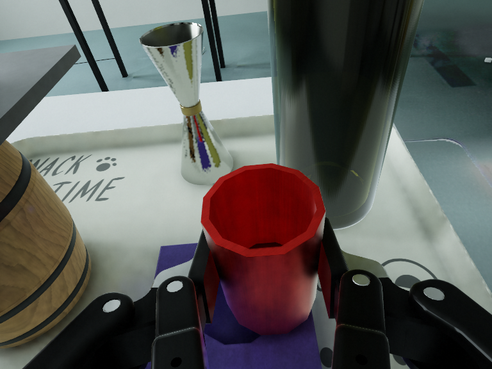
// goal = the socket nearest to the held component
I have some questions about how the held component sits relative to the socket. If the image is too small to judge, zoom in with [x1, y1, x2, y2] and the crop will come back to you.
[150, 99, 420, 369]
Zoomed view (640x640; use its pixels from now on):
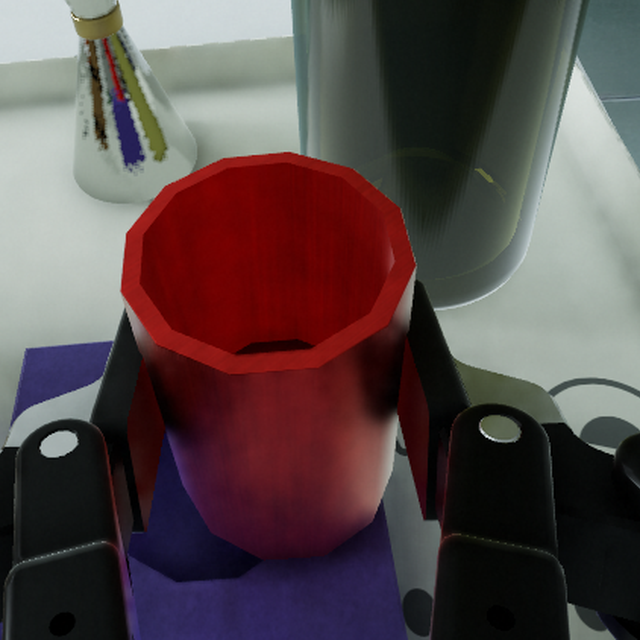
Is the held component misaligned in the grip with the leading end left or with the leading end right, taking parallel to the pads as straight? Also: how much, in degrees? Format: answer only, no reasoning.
right, 0.5 degrees
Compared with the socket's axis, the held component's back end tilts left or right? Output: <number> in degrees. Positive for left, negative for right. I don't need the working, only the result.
-0.5
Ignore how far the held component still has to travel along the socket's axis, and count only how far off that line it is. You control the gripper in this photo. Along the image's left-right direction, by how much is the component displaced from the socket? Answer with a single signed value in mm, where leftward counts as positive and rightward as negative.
-17.3 mm
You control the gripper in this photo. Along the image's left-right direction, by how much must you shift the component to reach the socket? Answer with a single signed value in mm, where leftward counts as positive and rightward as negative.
+17.3 mm
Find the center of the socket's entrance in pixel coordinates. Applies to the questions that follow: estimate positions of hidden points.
[206, 469]
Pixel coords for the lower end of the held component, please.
[284, 452]
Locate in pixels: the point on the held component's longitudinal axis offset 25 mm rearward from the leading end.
[278, 390]
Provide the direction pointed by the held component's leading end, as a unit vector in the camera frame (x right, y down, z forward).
[0.10, 0.71, 0.70]
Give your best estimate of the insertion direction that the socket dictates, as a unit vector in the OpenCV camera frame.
[0.11, 0.71, 0.70]
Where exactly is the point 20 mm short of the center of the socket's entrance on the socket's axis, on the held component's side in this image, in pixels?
[193, 423]
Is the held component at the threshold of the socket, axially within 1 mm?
yes
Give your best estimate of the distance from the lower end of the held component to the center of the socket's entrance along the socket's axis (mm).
0.6 mm
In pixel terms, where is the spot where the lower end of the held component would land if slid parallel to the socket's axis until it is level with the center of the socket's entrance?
[284, 453]
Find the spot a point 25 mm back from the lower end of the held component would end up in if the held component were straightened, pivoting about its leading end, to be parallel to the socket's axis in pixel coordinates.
[277, 390]
